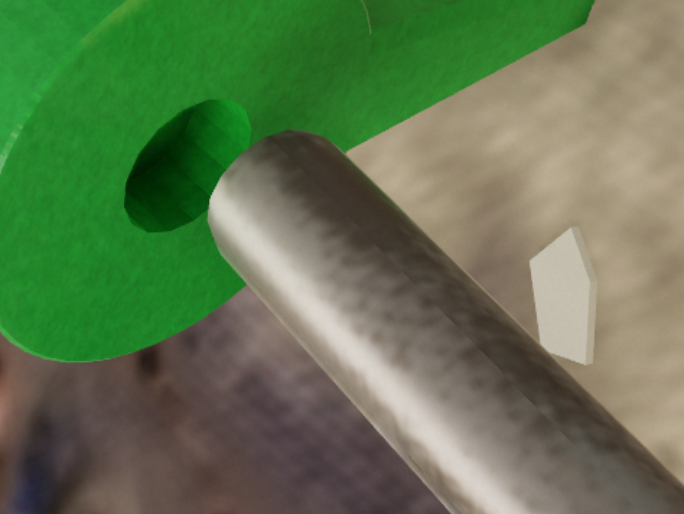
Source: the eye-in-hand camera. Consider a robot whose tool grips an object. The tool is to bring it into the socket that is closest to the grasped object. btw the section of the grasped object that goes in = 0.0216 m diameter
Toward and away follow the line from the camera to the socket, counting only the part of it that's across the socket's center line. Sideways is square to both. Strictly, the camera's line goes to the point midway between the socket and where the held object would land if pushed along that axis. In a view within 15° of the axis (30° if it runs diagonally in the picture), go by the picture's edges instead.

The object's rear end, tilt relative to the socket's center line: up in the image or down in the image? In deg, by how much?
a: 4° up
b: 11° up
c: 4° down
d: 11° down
c
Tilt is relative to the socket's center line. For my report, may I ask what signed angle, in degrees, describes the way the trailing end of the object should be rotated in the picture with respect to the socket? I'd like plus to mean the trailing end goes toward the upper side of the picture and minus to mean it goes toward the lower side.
+4°
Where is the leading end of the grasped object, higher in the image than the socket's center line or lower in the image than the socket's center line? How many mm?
5.1 mm higher
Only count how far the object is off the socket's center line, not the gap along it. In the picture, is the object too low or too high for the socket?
It's too high in the picture.
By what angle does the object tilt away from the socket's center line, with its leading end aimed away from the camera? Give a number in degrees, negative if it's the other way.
4
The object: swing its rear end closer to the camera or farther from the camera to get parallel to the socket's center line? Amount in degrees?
4° farther
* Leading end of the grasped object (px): (267, 188)
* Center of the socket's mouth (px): (188, 167)
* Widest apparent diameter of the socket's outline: 161 px
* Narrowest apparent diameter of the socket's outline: 91 px
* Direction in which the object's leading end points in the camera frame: [-0.53, -0.59, 0.61]
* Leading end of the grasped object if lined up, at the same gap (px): (248, 220)
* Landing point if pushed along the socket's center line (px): (207, 135)
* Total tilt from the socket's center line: 6°
